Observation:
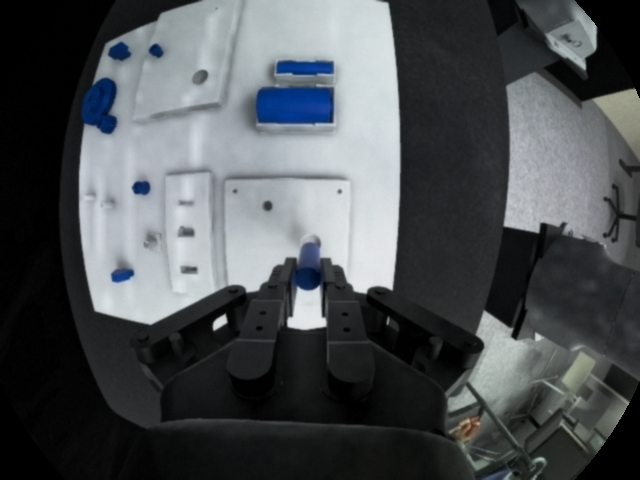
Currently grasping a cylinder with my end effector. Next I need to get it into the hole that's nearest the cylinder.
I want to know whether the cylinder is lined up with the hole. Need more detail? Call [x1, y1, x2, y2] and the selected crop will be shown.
[260, 190, 360, 290]
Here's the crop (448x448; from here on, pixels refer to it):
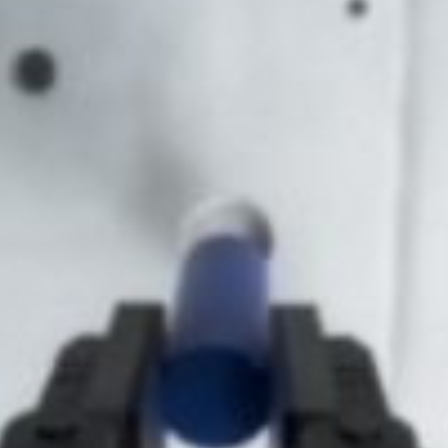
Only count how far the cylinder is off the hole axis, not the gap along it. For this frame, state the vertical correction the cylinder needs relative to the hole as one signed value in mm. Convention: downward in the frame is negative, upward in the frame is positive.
+3.3 mm
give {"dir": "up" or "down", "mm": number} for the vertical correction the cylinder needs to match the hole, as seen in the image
{"dir": "up", "mm": 3.3}
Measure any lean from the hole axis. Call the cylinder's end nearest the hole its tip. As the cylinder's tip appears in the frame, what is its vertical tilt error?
Tip tilted up
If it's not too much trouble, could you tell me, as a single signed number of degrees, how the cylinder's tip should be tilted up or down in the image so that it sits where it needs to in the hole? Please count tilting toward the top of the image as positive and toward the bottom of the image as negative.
-8°
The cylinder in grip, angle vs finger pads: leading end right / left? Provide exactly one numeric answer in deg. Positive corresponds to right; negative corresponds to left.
1
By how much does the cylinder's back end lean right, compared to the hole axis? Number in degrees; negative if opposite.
-1
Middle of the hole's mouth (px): [226, 240]
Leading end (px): [224, 276]
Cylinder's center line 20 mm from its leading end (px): [221, 319]
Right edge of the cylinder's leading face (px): [269, 276]
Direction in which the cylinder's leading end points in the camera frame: [-0.01, -0.30, 0.95]
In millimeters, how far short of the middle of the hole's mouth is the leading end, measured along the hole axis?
Can't tell exactly from nearly end-on: about 0 to 22 mm. A look from the side would settle it.
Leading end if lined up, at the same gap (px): [226, 257]
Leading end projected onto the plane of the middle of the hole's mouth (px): [224, 257]
